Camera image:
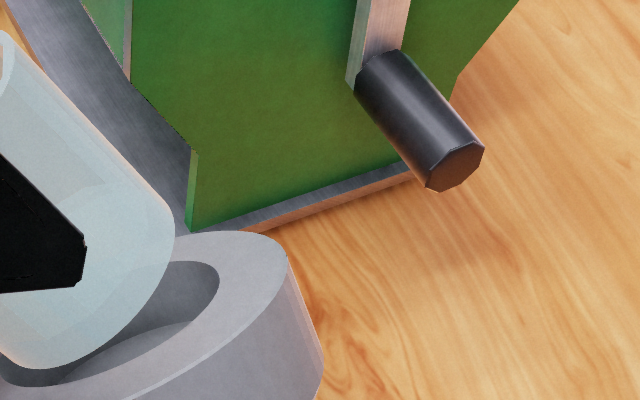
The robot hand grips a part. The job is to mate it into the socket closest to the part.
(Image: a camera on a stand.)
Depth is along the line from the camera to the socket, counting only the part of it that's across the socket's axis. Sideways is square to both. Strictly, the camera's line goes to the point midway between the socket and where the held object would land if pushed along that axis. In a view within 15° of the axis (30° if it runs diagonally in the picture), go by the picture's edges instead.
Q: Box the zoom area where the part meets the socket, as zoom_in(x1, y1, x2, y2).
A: zoom_in(0, 10, 390, 400)
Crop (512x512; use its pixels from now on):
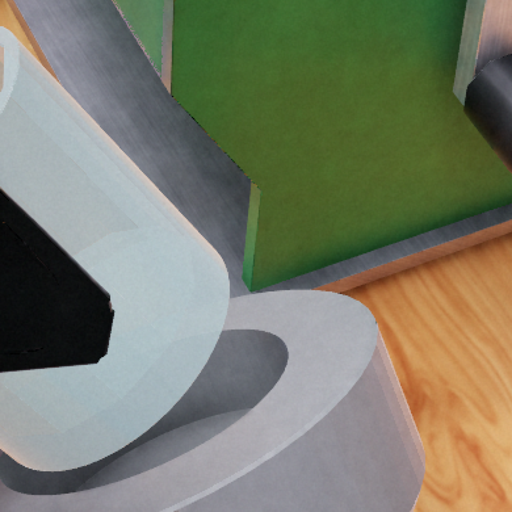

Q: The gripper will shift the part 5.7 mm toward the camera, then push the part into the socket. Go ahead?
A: No. Tilt the part's tail end 19° right and 18° away from the camera, pivoting on its leading end. Then make that move, and push it straight in.
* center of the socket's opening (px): (144, 405)
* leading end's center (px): (111, 347)
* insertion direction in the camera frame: [0.32, 0.89, 0.33]
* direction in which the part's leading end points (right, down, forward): [0.48, 0.61, 0.63]
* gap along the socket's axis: 12.8 mm
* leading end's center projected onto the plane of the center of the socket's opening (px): (135, 399)
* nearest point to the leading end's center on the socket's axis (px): (120, 353)
